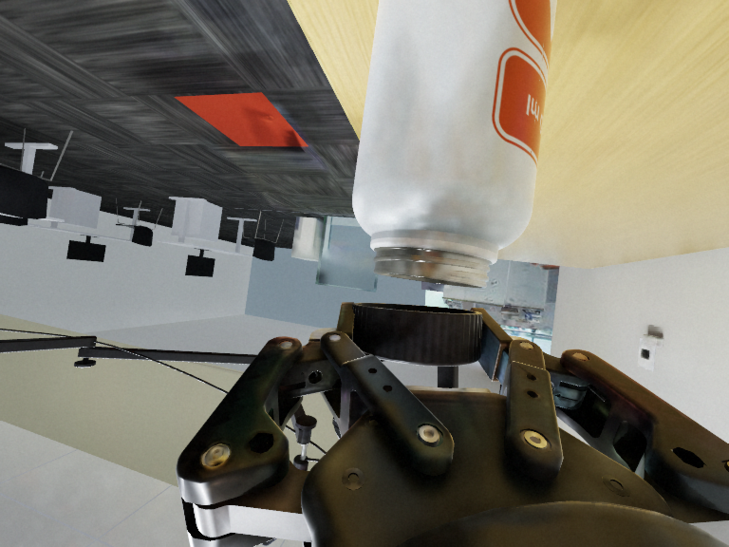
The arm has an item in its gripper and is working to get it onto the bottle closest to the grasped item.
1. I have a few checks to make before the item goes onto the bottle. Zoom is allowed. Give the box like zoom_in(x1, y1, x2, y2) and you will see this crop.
zoom_in(300, 210, 540, 450)
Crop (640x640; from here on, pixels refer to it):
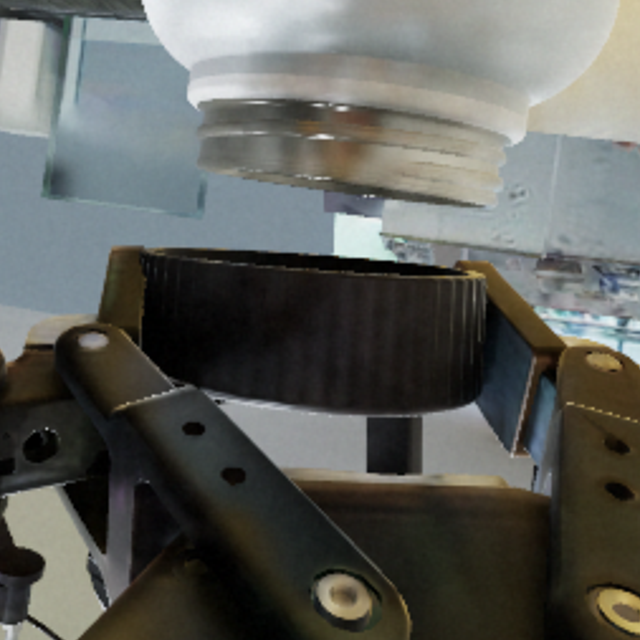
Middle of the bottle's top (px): [339, 188]
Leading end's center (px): [306, 259]
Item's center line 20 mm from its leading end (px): [301, 359]
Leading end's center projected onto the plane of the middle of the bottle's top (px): [316, 186]
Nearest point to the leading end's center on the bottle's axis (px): [329, 264]
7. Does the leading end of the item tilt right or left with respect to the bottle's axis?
Left
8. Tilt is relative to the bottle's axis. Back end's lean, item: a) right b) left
a
